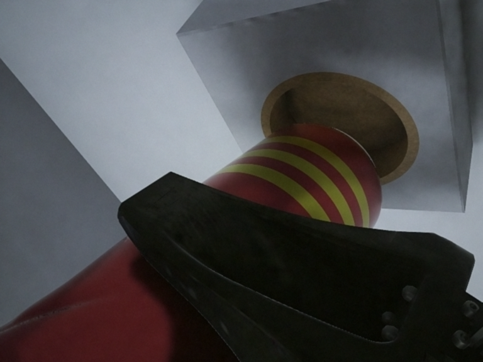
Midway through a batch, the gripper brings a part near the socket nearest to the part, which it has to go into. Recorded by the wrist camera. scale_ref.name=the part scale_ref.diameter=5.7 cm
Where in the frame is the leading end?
(323, 178)
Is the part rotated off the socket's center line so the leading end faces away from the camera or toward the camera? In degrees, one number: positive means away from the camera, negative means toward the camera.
+18
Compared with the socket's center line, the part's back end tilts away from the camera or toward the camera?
Toward
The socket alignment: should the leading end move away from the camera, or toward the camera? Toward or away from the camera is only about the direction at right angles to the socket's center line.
Toward
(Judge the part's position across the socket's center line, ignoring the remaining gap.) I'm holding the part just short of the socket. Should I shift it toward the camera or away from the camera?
I should shift it toward the camera.
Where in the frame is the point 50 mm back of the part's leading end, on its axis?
(263, 239)
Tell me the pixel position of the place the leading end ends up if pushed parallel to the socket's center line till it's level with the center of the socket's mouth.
(330, 157)
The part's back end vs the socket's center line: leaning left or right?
Left
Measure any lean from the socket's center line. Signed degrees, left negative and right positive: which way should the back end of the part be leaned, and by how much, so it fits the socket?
+14°
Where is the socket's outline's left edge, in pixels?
(270, 115)
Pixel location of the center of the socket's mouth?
(334, 137)
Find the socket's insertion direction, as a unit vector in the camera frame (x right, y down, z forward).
[0.37, -0.75, 0.55]
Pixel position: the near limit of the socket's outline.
(353, 85)
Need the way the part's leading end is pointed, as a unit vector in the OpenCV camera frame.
[0.55, -0.43, 0.71]
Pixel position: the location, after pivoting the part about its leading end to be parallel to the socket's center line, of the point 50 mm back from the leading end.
(286, 279)
